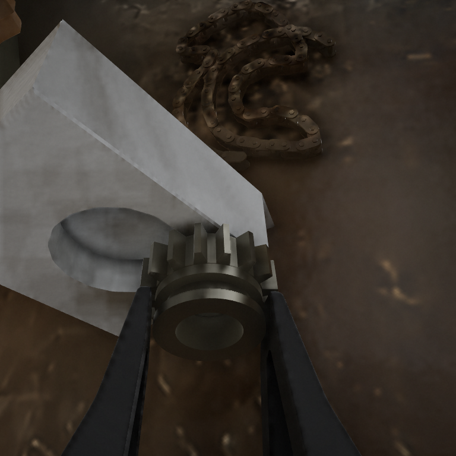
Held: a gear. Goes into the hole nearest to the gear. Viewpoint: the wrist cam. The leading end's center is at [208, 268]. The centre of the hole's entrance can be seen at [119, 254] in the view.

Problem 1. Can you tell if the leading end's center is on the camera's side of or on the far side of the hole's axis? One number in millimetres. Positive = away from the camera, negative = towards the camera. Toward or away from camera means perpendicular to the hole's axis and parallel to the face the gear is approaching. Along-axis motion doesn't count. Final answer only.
2
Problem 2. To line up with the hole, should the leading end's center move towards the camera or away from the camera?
Towards
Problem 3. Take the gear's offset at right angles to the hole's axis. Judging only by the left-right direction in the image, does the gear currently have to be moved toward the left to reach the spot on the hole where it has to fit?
Yes
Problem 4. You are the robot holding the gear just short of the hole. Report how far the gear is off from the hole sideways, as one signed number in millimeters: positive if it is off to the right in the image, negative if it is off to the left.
+26 mm
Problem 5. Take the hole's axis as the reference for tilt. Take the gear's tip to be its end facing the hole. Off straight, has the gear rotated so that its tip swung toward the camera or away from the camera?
Away from the camera
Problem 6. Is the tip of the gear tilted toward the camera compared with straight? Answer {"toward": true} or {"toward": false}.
{"toward": false}
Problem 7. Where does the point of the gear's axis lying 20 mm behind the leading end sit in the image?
[209, 325]
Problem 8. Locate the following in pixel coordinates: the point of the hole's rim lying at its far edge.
[121, 292]
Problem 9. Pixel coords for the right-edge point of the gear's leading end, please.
[272, 272]
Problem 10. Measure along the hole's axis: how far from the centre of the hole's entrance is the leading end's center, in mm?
2 mm
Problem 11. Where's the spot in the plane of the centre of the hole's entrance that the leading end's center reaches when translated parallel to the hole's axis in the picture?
[208, 263]
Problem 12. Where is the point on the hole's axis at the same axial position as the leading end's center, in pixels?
[118, 259]
